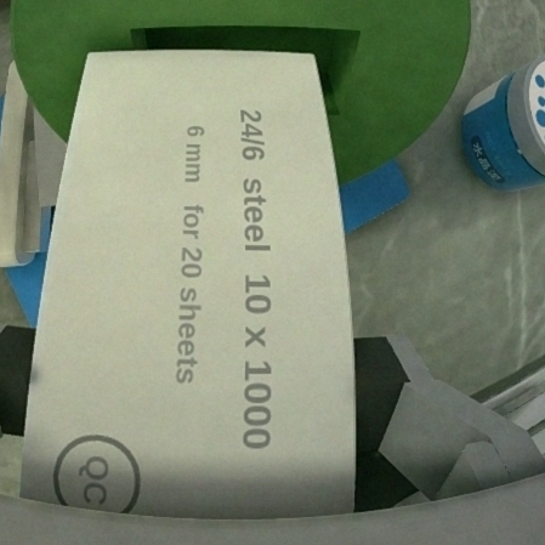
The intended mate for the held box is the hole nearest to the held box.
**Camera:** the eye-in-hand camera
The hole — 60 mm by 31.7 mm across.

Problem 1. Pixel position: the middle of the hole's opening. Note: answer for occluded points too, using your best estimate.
(245, 72)
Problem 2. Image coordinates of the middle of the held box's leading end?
(201, 88)
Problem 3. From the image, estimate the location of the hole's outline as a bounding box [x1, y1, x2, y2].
[129, 28, 361, 115]
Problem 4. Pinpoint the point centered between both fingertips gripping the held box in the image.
(194, 359)
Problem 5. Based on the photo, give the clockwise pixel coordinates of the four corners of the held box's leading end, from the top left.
(87, 51), (314, 53), (296, 124), (107, 121)
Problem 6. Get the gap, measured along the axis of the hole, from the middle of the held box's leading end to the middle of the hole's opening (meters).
0.0023 m
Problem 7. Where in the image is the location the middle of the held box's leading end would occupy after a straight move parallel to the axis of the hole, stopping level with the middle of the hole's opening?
(201, 83)
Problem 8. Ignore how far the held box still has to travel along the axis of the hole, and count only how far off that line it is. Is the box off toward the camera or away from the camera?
away from the camera
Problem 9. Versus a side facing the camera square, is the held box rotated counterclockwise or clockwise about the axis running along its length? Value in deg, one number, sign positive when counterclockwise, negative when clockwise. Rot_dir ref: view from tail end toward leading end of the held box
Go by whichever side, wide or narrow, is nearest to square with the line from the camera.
1
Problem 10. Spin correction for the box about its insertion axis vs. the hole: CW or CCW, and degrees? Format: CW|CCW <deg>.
CCW 2
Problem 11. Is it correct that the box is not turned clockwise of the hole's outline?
No
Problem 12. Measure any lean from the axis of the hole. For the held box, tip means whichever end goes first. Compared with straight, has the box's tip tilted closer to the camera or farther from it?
Closer to the camera.
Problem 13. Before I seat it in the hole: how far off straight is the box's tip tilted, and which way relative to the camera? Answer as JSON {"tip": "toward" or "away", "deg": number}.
{"tip": "toward", "deg": 6}
